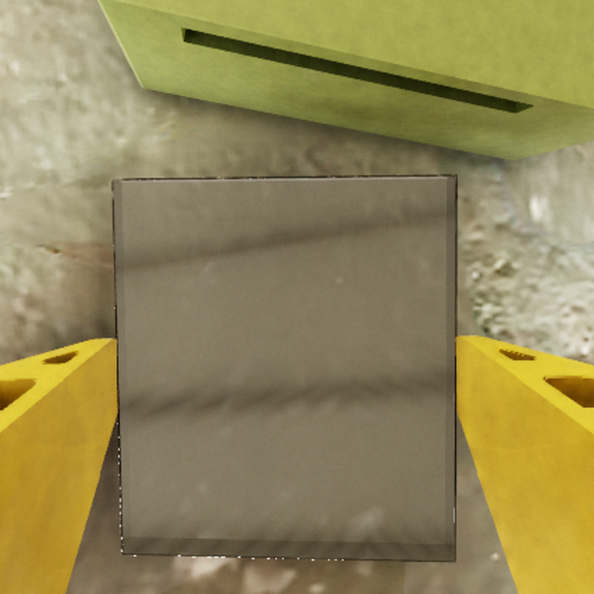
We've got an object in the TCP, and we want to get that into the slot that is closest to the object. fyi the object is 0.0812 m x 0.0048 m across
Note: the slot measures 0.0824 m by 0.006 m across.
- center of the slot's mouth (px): [365, 74]
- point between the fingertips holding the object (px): [285, 355]
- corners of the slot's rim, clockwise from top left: [180, 27], [535, 105], [515, 113], [183, 41]
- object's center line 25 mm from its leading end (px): [284, 280]
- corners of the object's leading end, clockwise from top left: [111, 178], [457, 174], [448, 176], [120, 180]
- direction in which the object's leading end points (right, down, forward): [-0.01, -1.00, -0.03]
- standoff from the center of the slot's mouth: 25.0 mm
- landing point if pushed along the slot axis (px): [298, 76]
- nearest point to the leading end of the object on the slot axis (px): [350, 182]

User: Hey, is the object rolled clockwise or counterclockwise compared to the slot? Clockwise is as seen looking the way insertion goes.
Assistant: counterclockwise

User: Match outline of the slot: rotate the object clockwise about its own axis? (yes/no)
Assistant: yes

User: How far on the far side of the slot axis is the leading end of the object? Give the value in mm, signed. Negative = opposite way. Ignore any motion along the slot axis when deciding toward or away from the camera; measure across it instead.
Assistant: +4.3

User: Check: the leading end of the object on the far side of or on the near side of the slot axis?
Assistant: far side

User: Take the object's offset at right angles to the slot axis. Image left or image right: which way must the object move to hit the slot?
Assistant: Image right

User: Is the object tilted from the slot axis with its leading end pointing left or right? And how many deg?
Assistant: 8.6° left

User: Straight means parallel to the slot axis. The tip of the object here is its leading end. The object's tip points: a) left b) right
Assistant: a

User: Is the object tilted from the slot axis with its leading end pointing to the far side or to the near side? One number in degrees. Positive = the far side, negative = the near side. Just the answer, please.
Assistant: -4.3

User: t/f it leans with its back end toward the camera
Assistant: false
